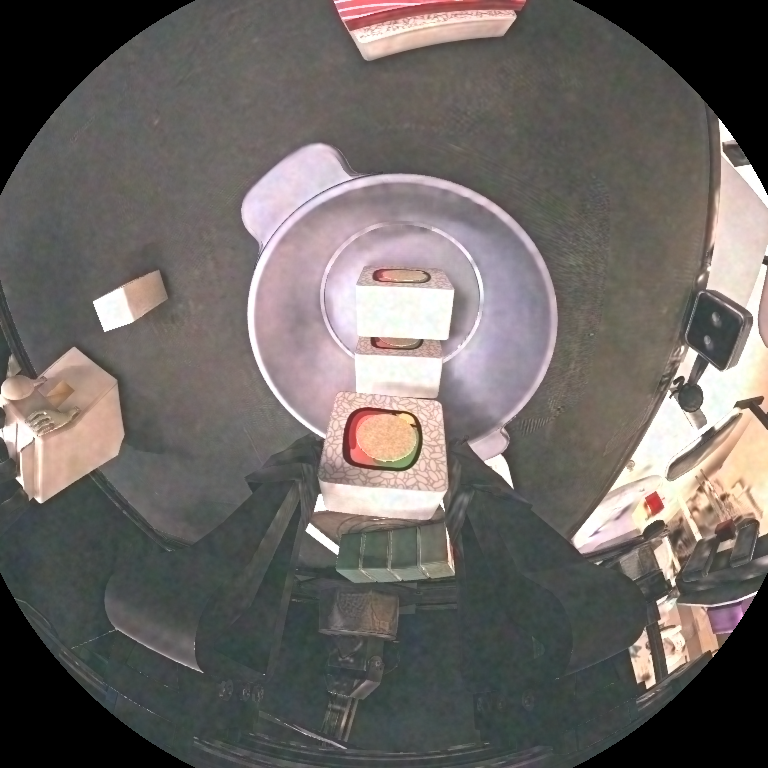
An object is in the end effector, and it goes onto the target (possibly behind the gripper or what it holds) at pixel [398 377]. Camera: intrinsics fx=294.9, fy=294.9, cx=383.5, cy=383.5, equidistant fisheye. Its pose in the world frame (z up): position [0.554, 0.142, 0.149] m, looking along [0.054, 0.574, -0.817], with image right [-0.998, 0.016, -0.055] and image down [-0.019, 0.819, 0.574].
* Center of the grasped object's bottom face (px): (390, 367)
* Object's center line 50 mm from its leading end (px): (381, 480)
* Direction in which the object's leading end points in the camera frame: [0.07, -0.67, 0.74]
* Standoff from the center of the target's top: 6.4 mm
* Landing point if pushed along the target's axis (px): (391, 359)
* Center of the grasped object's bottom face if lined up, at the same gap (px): (398, 386)

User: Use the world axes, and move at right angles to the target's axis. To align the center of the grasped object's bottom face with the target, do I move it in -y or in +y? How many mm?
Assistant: +y, 8.9 mm

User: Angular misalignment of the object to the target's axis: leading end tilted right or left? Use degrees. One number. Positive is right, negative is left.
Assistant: +1

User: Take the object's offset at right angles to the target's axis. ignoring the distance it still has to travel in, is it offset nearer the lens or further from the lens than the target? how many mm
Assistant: nearer the lens, 8.8 mm

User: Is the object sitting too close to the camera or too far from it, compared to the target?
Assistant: Too close

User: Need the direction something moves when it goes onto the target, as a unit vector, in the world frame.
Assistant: [0.00, 0.00, -1.00]

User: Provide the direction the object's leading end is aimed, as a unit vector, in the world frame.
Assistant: [-0.01, -0.12, -0.99]

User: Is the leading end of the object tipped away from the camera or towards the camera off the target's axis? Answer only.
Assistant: Towards
